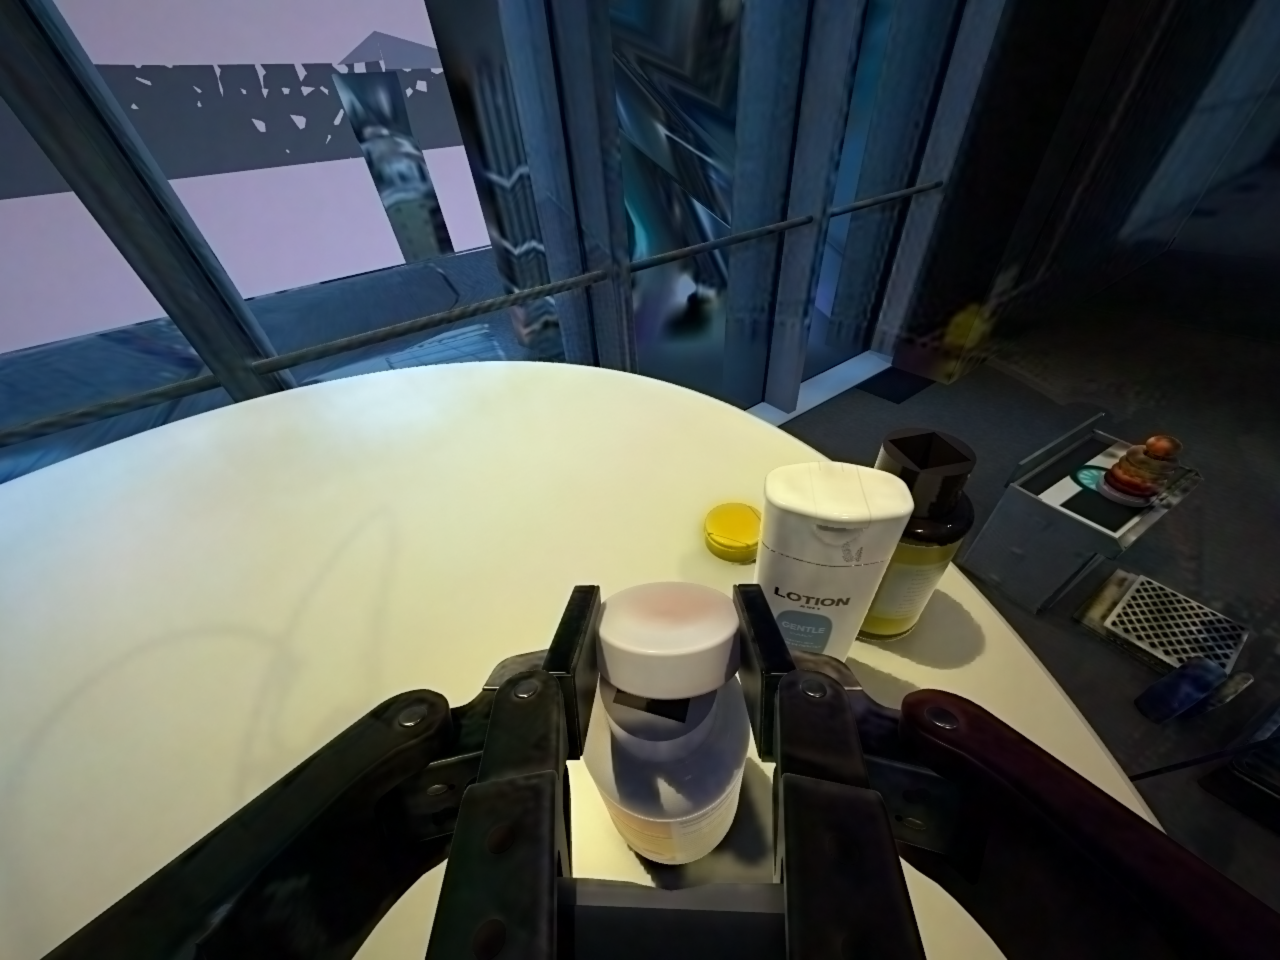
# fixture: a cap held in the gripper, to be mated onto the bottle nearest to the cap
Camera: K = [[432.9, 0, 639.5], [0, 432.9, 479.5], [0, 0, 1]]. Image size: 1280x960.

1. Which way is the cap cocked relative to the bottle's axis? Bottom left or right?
Left

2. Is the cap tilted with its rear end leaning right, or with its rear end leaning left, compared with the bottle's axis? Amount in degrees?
Right, 3 deg

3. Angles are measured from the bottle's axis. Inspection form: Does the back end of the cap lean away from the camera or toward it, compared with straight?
The back end leans 29° away from the camera.

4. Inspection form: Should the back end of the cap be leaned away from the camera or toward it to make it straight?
The back end should be leaned 29° toward the camera.

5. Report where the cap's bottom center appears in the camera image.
[668, 651]

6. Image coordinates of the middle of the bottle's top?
[657, 676]

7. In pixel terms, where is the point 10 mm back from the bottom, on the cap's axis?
[666, 618]

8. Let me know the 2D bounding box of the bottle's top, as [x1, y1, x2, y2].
[599, 623, 717, 741]

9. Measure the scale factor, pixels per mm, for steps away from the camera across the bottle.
3.4

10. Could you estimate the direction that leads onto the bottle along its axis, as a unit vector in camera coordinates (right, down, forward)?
[0.09, 0.77, 0.64]

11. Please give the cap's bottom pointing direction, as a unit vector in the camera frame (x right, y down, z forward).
[0.06, 0.98, 0.18]

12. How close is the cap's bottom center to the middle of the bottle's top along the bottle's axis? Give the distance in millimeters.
13.0 mm

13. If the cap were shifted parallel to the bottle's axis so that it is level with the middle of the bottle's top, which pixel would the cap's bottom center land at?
[670, 674]

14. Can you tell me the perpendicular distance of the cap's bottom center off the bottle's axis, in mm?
3.7 mm
